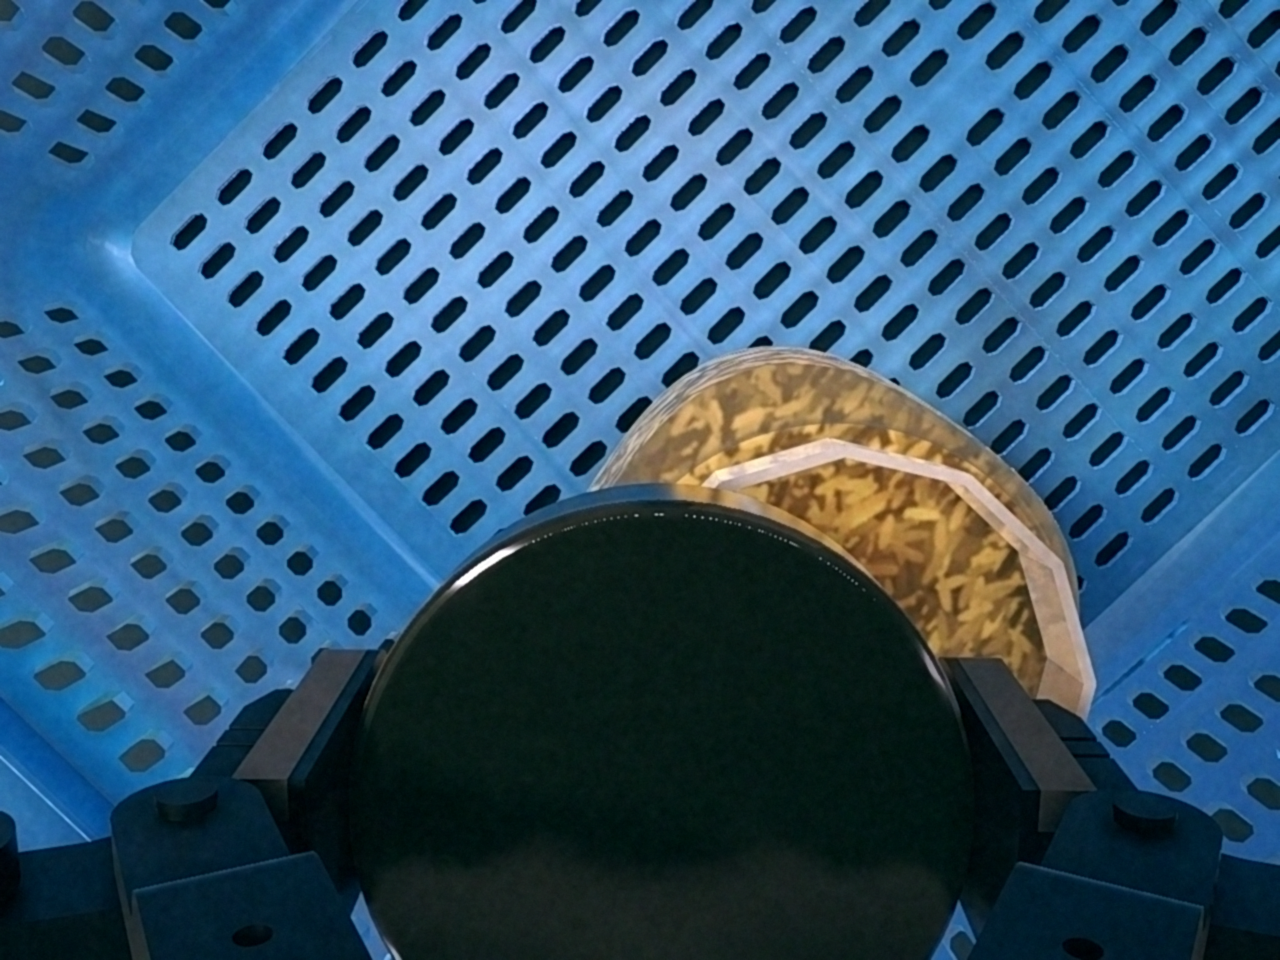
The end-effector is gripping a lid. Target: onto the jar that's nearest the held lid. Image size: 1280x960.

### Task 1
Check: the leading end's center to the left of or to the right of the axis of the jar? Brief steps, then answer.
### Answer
Leading end at (659, 759), jar at (849, 691)
Gap along the axis ≈ 4.3 mm
Pushed straight on, it lands at (659, 748)
Its miss has a component of 197.9 px left
Scale that way ≈ 8.49 px/mm
Offset = 197.9 / 8.49 = 23.3 mm
Answer: left

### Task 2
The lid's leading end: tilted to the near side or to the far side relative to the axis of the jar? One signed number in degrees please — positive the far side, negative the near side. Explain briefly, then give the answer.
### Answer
If it were straight, the lid would be seen about 17° from end-on
It's seen about 18° from end-on
Its tail end leans 18 - 17 = 1° to the far side, so its leading end points to the near side
Answer: -1

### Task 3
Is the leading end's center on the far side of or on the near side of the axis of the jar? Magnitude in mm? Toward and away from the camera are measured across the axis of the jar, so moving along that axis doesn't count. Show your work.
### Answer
Leading end at (659, 759), jar at (849, 691)
Gap along the axis ≈ 4.3 mm
Pushed straight on, it lands at (659, 748)
Its miss has a component of 4.9 px to the far side
Scale that way ≈ 8.31 px/mm
Offset = 4.9 / 8.31 = 0.6 mm
Answer: far side, 0.6 mm
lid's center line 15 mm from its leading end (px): (660, 805)
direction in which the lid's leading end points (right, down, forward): [0.01, -0.11, 0.99]
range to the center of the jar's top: 15.7 cm
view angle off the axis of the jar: 17°
